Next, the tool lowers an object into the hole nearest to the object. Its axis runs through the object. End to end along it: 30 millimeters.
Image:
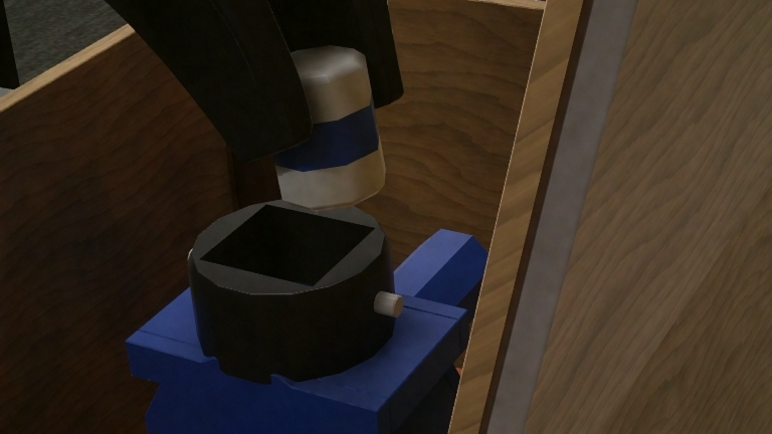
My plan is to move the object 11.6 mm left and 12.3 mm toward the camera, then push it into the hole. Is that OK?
Not yet. That move goes the wrong way. Tilt the object's top 6° right and 6° toward the camera, pivoting on its bottom. Move the object 11.6 mm left and 12.3 mm away from the camera. Then push it straight in.
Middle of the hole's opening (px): [288, 243]
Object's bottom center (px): [336, 192]
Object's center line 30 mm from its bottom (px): [310, 60]
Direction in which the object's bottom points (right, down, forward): [0.17, 0.91, 0.38]
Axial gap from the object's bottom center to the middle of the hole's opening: 18.3 mm
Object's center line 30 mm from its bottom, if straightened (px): [324, 64]
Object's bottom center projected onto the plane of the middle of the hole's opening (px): [342, 265]
